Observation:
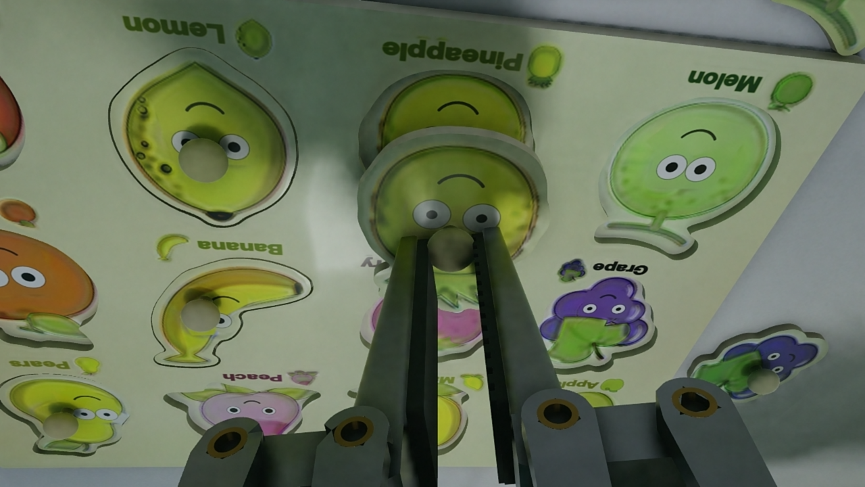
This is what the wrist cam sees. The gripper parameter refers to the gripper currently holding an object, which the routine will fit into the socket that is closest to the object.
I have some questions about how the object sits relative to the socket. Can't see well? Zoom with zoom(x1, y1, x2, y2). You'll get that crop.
zoom(260, 0, 640, 380)
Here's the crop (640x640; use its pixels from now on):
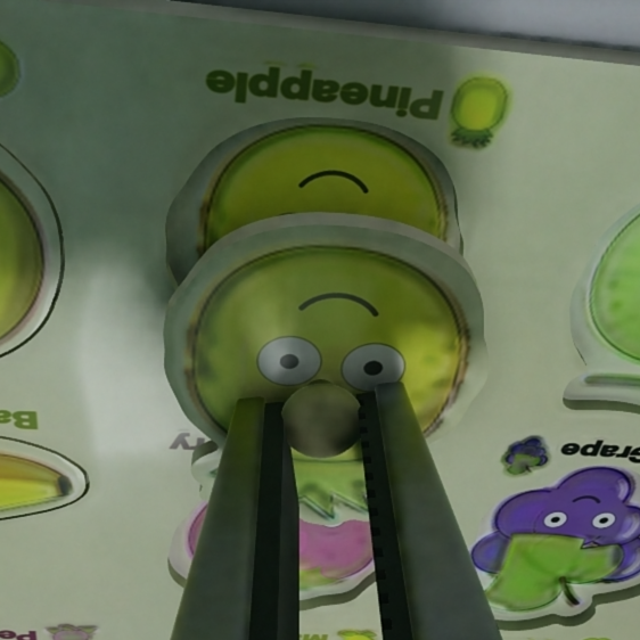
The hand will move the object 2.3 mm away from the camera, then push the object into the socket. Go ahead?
No. That move goes the wrong way. Tilt the object's back end 2.5° right, pivoting on its leading end. Move the object 2.3 mm towards the camera. Then slide it straight in.
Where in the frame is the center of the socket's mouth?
x=309, y=289
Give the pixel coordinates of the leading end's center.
x=322, y=383
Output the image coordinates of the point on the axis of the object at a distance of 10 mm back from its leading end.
x=325, y=426
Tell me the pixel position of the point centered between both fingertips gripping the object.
x=327, y=458
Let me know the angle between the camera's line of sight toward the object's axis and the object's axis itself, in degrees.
41.5
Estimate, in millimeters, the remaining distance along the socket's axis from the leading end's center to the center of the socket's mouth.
23.1 mm
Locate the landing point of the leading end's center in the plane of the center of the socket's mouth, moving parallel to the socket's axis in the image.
x=312, y=300
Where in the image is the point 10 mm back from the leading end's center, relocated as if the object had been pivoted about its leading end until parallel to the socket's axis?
x=328, y=425
